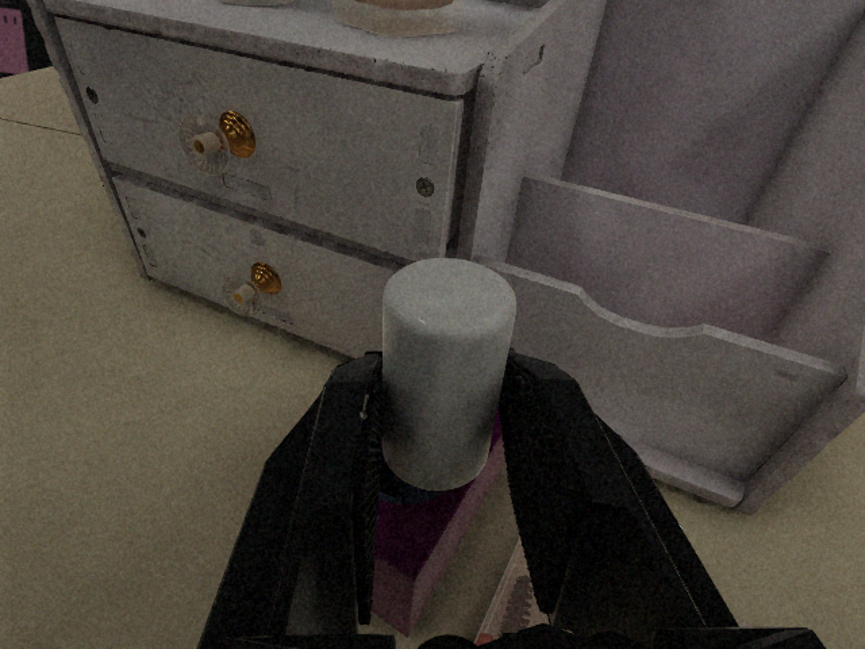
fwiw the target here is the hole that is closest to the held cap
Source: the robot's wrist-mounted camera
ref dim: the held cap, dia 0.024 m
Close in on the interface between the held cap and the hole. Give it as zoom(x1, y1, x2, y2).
zoom(200, 229, 620, 649)
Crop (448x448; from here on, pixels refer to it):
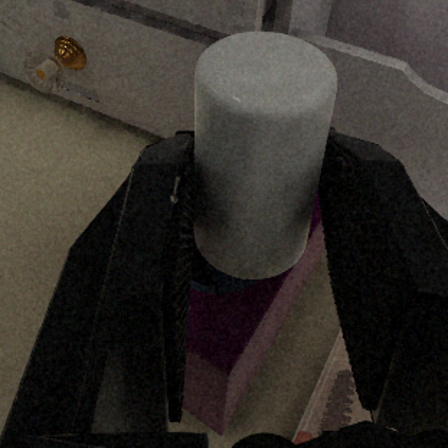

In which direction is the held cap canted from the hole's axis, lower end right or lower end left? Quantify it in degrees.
right, 1°

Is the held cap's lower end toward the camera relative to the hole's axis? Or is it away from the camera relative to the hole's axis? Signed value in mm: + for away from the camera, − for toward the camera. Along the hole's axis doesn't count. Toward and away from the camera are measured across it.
-7.9

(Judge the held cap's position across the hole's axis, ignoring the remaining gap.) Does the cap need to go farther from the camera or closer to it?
Farther from the camera, by 7.9 mm.

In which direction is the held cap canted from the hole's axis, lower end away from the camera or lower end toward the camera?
toward

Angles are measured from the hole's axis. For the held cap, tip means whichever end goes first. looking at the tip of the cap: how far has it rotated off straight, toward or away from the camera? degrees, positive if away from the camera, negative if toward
-3°
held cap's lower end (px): [250, 229]
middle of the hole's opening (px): [219, 238]
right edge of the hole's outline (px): [270, 243]
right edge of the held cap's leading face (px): [307, 234]
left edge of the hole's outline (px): [168, 234]
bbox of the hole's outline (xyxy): [167, 197, 270, 287]
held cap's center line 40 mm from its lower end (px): [266, 76]
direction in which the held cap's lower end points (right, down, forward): [-0.06, 0.78, 0.62]
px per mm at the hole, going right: 4.1
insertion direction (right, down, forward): [-0.07, 0.75, 0.66]
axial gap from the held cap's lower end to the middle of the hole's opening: 16.4 mm
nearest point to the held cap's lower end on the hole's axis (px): [221, 197]
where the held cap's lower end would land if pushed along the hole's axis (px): [245, 270]
